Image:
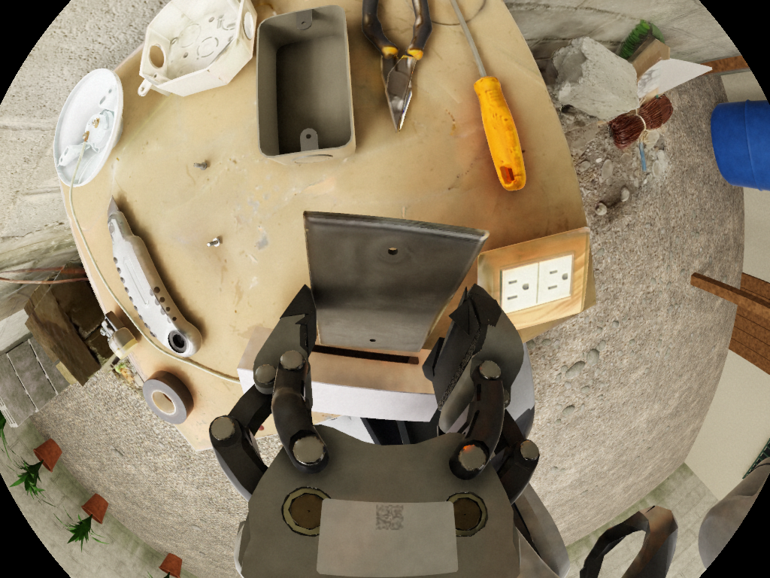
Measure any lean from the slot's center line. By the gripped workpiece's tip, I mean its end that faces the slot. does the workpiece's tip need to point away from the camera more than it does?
no

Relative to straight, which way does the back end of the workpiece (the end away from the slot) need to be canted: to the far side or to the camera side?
Far side

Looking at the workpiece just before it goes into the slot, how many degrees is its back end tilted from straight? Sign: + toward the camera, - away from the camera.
+22°

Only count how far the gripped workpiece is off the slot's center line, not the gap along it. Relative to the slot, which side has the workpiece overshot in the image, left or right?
Right
